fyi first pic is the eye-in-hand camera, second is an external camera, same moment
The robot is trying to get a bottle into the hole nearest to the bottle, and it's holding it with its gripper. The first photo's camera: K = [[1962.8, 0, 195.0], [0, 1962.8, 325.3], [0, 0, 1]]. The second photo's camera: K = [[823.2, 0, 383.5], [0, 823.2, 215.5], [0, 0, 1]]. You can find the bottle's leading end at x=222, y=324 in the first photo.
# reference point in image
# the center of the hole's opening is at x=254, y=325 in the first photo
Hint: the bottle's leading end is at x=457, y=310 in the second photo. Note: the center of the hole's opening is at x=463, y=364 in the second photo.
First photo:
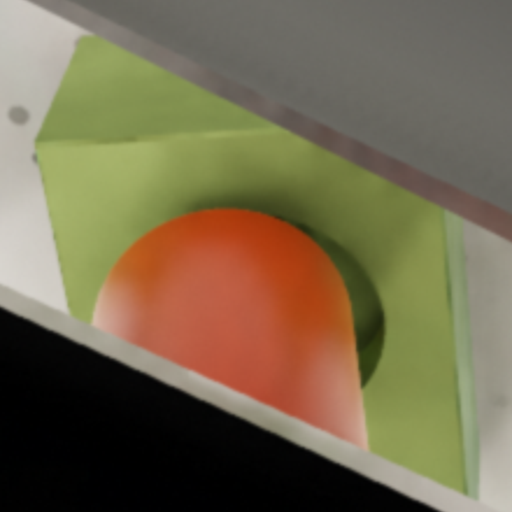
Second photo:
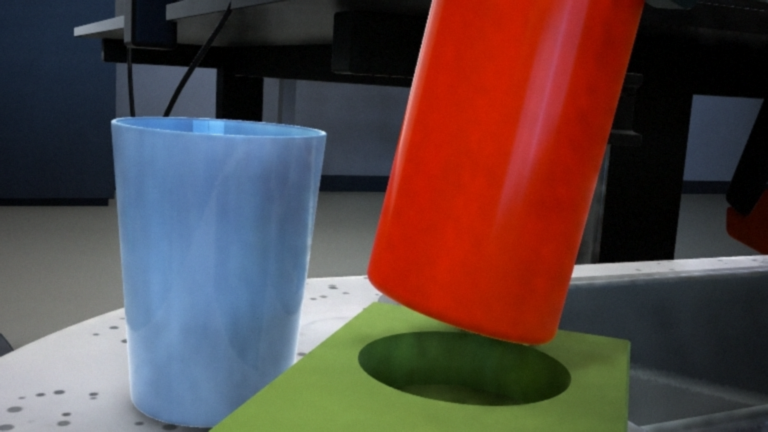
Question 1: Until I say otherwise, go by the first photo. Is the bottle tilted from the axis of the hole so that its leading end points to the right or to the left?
left
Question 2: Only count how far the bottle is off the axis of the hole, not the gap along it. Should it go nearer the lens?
No
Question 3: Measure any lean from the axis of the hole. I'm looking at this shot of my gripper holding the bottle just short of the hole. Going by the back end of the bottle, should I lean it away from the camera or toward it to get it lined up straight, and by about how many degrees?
Away from the camera, 12°
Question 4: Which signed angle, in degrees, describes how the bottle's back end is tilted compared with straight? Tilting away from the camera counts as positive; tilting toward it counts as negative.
-12°
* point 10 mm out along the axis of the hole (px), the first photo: x=245, y=366
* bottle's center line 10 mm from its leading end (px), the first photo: x=226, y=356
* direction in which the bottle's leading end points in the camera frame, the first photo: [-0.04, -0.40, 0.91]
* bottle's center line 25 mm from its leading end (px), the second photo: x=502, y=174
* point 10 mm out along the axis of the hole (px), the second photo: x=468, y=307
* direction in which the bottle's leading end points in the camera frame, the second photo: [-0.30, 0.95, 0.08]
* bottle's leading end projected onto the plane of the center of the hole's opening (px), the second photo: x=453, y=352
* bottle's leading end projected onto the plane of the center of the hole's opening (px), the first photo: x=229, y=294
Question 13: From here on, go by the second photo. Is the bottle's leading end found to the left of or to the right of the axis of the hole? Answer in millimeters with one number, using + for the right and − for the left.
-2
